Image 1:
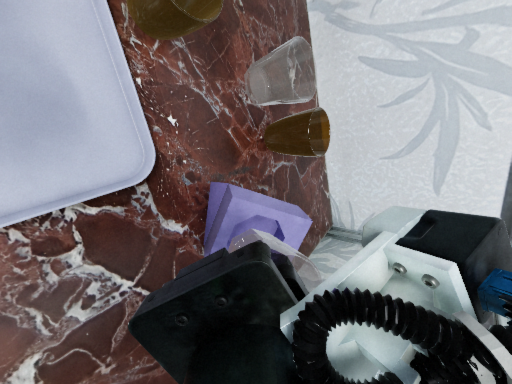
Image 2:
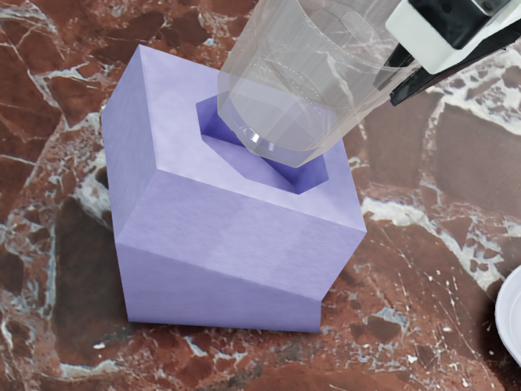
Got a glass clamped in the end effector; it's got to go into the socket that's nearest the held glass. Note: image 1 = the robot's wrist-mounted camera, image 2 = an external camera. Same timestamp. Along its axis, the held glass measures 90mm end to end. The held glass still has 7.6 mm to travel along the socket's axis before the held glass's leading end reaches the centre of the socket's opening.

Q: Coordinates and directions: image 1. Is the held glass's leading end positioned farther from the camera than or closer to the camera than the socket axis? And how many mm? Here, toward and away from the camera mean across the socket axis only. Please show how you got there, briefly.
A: Image 1: leading end at (251, 253), socket at (256, 241)
Image 2: leading end at (270, 115), socket at (262, 141)
Let g be the gap along the axis, d the offset away from image 1's camera, and s the offset to the right in image 1
s ≈ -10.8 mm
In image 1 it looks 11.1 mm out along the axis: 0.59 g + 0.81 d + 0.03 s = 11.1
In image 2 it looks 13.3 mm out along the axis: 0.86 g + 0.22 d - 0.46 s = 13.3
Solving: g = 7.5 mm, d = 8.7 mm
=> Farther, 8.7 mm
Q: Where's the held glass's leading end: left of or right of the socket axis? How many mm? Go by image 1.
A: Left, 10.8 mm
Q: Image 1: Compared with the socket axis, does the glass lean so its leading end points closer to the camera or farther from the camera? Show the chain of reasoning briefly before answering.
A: Leading end at (251, 253)
10 mm back along its center line: (253, 257)
If it were straight, that would be at (253, 258)
The difference has a component of 1.1 px closer to the camera
At about 0.67 px/mm, that's 1.1 / 0.67 = 1.6 mm
Its back end leans asin(1.6 / 10) = 9° that way, so its leading end points farther from the camera
=> Farther
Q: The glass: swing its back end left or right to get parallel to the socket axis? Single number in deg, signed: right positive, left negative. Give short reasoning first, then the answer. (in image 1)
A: Leading end at (251, 253)
10 mm back along its center line: (253, 257)
If it were straight, that would be at (253, 258)
The difference has a component of 1.0 px right
At about 0.84 px/mm, that's 1.0 / 0.84 = 1.2 mm
Its back end leans asin(1.2 / 10) = 7° that way, so its leading end points left
=> -7
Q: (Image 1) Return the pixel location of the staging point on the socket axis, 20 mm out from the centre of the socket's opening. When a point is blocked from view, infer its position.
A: (260, 251)
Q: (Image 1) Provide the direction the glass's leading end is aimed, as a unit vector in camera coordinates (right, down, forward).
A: [-0.28, -0.15, 0.95]
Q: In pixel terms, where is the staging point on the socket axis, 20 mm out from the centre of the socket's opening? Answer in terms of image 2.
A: (280, 111)
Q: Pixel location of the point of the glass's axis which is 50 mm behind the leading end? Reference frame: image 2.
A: (320, 52)
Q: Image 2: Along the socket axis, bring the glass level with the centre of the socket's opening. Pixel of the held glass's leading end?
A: (264, 126)
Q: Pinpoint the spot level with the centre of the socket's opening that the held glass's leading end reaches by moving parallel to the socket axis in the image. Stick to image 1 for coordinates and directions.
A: (250, 249)
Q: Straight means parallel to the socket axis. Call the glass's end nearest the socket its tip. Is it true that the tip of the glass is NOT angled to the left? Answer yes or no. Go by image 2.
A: no
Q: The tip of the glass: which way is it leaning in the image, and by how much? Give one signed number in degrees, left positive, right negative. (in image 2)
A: 6°
